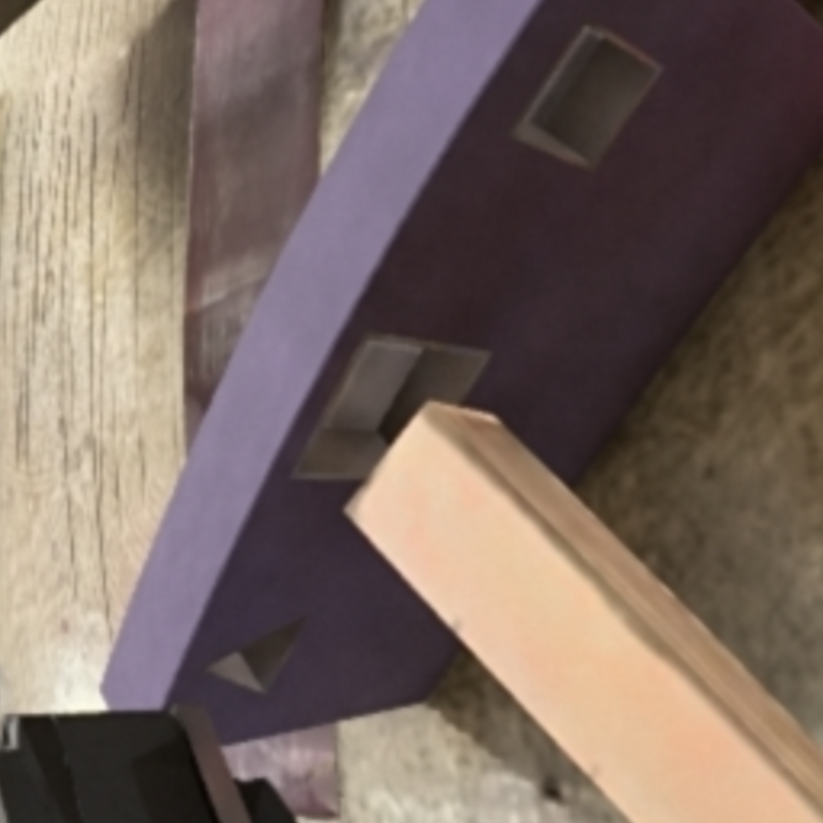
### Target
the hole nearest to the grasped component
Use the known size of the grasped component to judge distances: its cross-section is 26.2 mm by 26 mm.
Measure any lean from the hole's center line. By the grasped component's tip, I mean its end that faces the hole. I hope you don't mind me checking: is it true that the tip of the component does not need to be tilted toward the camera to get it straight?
Yes
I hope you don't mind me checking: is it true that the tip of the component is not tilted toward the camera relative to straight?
No
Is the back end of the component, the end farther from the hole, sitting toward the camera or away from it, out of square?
Away from it
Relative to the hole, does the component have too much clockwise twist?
Yes.
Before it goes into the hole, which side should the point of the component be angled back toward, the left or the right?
It should be angled back toward the right.
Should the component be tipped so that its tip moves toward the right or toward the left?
Its tip should move toward the right.
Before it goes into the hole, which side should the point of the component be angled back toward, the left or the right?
It should be angled back toward the right.
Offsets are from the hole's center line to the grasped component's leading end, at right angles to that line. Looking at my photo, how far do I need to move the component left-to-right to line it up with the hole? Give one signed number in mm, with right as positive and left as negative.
+1.8 mm
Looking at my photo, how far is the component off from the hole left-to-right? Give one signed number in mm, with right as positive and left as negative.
-1.8 mm
